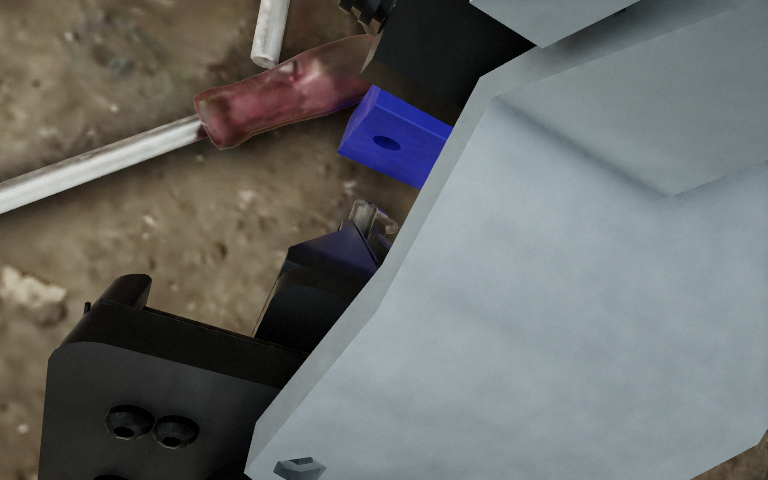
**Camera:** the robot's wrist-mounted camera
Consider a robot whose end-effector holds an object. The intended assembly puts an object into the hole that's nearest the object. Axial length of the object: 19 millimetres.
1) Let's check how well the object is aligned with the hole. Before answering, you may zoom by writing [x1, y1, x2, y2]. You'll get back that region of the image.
[300, 120, 460, 280]
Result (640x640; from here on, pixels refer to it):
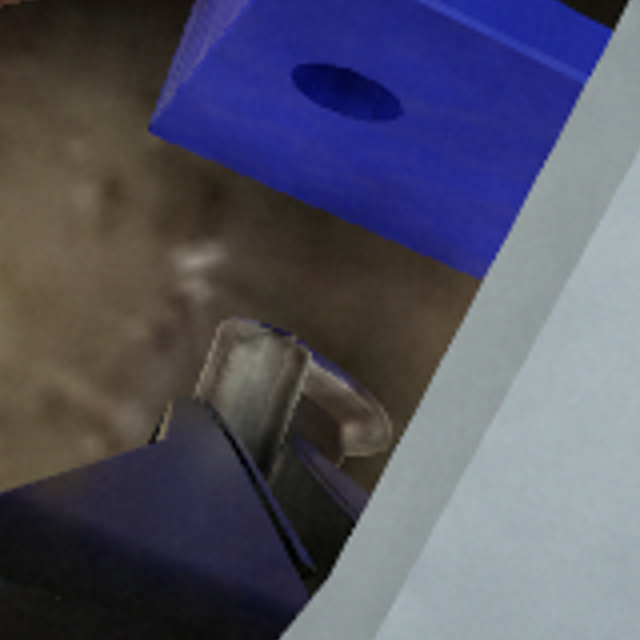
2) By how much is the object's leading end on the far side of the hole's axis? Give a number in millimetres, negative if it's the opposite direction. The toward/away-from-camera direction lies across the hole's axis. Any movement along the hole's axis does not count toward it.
+6.6
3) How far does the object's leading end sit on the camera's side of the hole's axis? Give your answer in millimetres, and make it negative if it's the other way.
-6.6
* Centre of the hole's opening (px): (346, 93)
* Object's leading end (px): (268, 334)
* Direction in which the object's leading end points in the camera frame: [0.32, -0.93, 0.16]
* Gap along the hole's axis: 24.5 mm
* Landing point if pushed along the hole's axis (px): (344, 118)
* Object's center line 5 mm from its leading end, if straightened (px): (252, 380)
